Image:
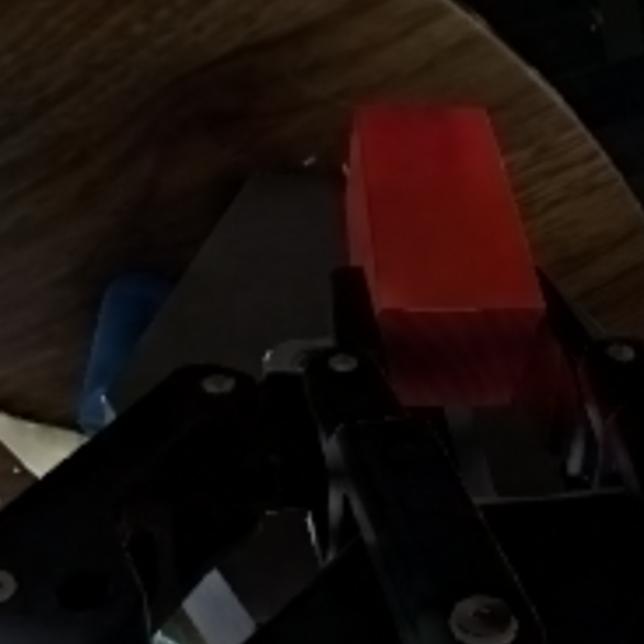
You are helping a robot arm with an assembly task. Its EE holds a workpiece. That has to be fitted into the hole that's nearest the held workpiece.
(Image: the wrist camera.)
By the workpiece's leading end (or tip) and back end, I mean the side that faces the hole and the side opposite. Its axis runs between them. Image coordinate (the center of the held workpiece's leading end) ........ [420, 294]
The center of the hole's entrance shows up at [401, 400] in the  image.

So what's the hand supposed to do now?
Tilt the workpiece's back end 12 degrees farther from the camera, pivoting on its leading end. Shift the workpiece 5.5 mm closer to the camera. Then guide it straight in.

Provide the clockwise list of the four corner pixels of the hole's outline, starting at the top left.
[323, 317], [444, 318], [497, 500], [344, 505]

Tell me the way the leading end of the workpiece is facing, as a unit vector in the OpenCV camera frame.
[-0.02, 0.79, 0.61]

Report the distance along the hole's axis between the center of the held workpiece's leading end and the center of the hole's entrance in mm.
26.6 mm

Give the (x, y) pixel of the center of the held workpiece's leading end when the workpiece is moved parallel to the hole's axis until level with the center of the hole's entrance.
[403, 384]
